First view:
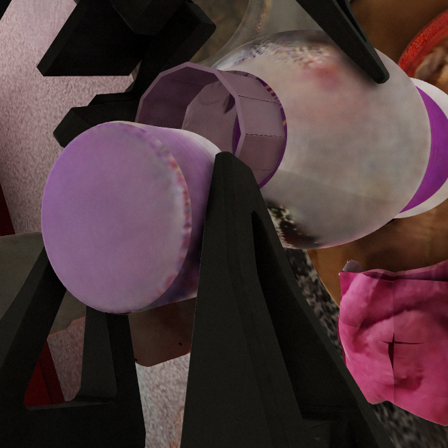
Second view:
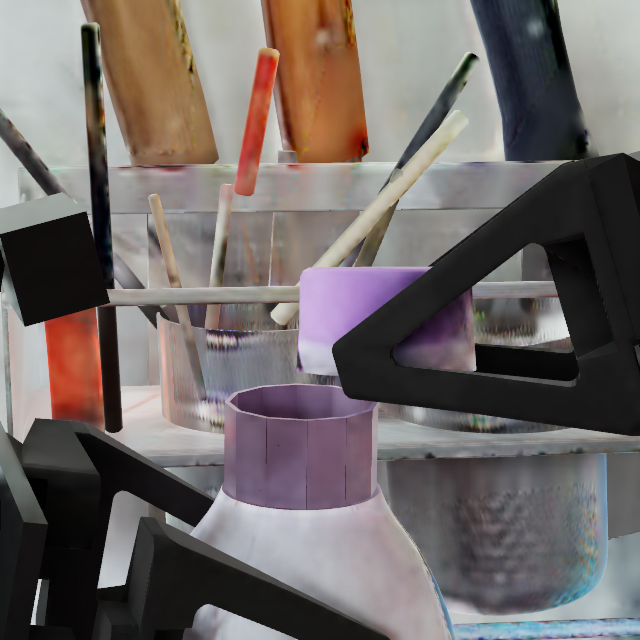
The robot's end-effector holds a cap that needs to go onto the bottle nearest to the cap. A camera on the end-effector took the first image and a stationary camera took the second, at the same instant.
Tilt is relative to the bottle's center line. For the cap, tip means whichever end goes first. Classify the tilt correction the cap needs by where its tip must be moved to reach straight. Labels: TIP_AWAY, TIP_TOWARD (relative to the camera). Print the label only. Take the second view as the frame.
TIP_AWAY
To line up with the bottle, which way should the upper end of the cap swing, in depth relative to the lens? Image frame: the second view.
Toward the lens
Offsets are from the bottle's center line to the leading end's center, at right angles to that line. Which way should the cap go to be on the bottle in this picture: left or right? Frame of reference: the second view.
left
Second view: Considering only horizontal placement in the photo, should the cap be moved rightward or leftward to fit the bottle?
It should be moved leftward.
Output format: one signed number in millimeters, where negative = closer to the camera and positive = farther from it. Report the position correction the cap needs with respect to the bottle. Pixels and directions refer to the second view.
6.9
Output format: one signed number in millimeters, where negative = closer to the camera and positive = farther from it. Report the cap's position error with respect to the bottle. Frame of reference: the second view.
-6.9
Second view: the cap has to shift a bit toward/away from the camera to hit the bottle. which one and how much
away, 6.9 mm
